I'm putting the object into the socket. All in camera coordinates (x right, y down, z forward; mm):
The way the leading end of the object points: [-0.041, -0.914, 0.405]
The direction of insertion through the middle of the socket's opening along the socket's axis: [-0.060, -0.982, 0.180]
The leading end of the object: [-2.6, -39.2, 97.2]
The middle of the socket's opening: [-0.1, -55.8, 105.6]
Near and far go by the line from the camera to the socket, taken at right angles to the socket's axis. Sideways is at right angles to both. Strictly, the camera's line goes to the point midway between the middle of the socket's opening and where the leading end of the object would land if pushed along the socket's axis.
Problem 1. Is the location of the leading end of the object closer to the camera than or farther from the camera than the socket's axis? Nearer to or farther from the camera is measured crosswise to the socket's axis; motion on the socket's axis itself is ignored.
Closer
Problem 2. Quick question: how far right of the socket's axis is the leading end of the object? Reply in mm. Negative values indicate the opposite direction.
-3.5
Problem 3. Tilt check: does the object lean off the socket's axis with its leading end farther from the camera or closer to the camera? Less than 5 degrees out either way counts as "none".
Farther
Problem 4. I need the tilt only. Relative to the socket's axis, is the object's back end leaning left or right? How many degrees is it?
1 degree left
